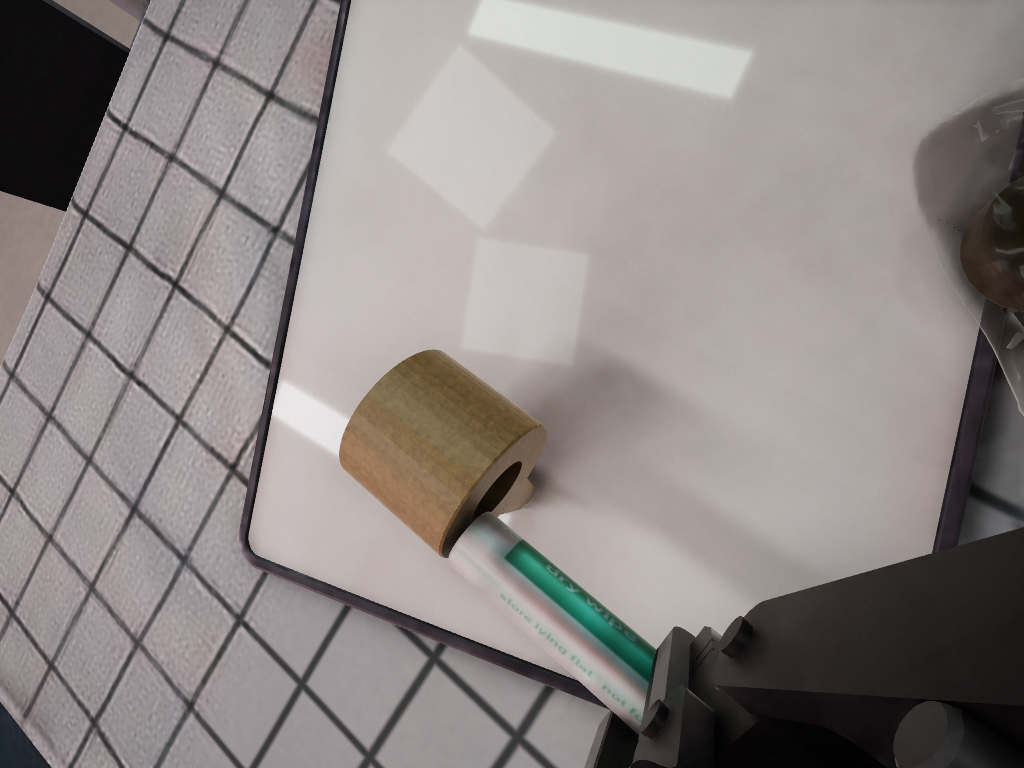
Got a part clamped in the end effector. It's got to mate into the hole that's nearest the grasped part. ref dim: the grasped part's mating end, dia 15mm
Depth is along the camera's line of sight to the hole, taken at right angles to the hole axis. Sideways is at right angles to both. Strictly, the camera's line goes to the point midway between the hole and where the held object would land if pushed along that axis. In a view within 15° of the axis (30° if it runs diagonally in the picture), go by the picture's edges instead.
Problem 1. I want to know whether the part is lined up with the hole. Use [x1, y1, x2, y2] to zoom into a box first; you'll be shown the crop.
[340, 380, 640, 680]
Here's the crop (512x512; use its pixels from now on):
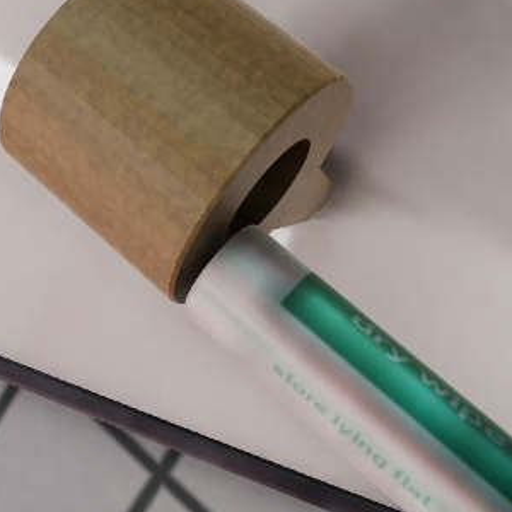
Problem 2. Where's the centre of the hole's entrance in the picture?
(268, 192)
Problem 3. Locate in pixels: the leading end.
(217, 264)
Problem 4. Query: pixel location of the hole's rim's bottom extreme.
(226, 245)
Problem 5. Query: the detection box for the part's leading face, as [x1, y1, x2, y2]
[179, 220, 253, 308]
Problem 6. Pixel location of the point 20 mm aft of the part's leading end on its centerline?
(331, 362)
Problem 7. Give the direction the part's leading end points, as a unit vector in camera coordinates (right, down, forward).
[-0.77, -0.56, 0.31]
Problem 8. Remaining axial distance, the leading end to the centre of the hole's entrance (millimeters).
1.4 mm
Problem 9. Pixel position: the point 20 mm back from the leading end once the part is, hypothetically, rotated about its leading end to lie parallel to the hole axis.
(331, 362)
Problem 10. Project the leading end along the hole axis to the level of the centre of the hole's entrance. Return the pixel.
(209, 257)
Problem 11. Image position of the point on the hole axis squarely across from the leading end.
(276, 198)
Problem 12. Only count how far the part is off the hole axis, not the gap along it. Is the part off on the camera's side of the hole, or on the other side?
the camera's side
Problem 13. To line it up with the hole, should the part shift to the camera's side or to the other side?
the other side
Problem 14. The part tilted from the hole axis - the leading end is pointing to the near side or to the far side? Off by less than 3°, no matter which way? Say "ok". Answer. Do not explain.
ok
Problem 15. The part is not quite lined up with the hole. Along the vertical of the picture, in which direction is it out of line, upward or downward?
Downward
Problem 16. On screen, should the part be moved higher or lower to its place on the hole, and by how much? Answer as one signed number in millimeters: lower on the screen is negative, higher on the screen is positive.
+12.1 mm
